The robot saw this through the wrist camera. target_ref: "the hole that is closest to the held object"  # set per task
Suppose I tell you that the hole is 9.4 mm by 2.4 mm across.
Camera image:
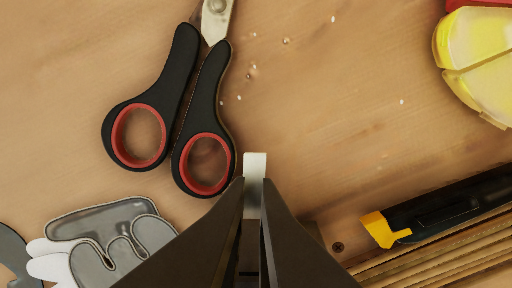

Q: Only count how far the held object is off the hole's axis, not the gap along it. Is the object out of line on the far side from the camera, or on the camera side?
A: On the far side from the camera, 8 mm.
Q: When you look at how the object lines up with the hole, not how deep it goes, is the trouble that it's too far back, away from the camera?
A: Yes
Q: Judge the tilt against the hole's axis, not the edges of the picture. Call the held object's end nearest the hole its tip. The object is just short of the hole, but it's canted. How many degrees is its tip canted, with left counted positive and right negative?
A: +3°
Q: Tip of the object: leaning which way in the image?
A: Left
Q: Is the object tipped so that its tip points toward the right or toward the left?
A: Its tip points toward the left.
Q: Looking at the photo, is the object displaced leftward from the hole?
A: No
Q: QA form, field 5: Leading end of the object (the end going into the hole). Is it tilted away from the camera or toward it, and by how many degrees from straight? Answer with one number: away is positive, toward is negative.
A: 13°
